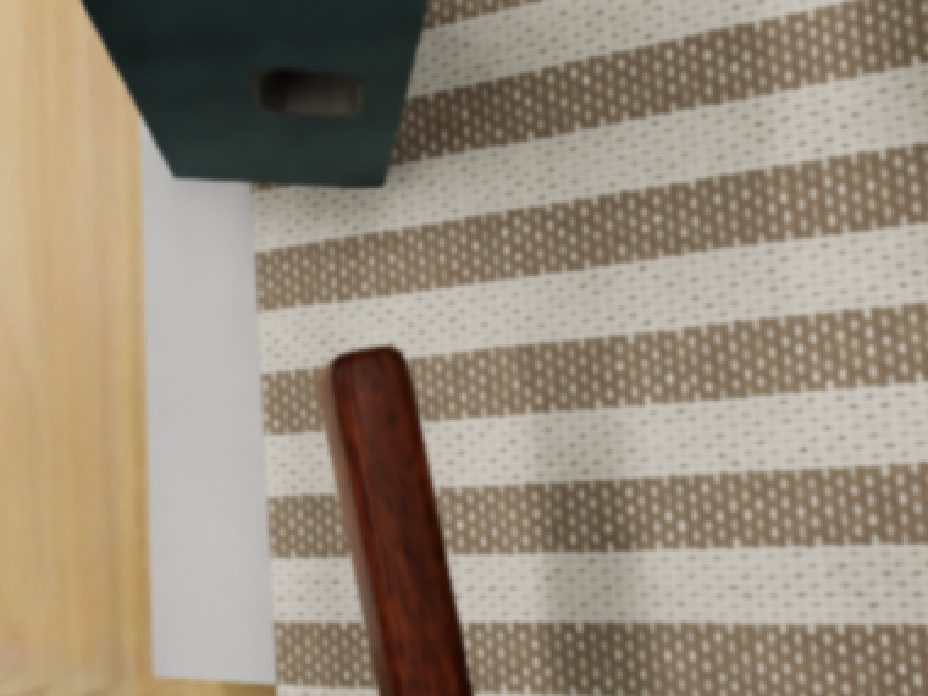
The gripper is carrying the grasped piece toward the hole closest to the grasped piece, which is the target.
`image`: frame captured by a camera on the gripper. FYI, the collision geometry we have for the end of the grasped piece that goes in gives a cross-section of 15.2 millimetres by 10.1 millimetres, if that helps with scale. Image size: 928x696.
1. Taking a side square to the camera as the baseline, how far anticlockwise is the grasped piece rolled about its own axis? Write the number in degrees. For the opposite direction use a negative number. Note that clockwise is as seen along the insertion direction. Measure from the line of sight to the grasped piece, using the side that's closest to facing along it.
-12

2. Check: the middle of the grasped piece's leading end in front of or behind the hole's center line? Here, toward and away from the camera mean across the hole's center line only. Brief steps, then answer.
Leading end at (356, 349), hole at (308, 94)
Gap along the axis ≈ 34.1 mm
Pushed straight in, it lands at (370, 81)
Its miss has a component of 17.3 px toward the viewer
Scale that way ≈ 2.37 px/mm
Offset = 17.3 / 2.37 = 7.3 mm
So: In front

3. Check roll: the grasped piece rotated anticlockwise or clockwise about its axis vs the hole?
Clockwise

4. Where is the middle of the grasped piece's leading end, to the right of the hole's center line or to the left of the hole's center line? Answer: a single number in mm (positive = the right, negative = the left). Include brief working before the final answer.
Leading end at (356, 349), hole at (308, 94)
Gap along the axis ≈ 34.1 mm
Pushed straight in, it lands at (370, 81)
Its miss has a component of 61.9 px to the right
Scale that way ≈ 7.73 px/mm
Offset = 61.9 / 7.73 = 8.0 mm
So: 8.0
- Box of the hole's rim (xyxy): [256, 71, 358, 115]
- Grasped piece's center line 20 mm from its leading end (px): (387, 506)
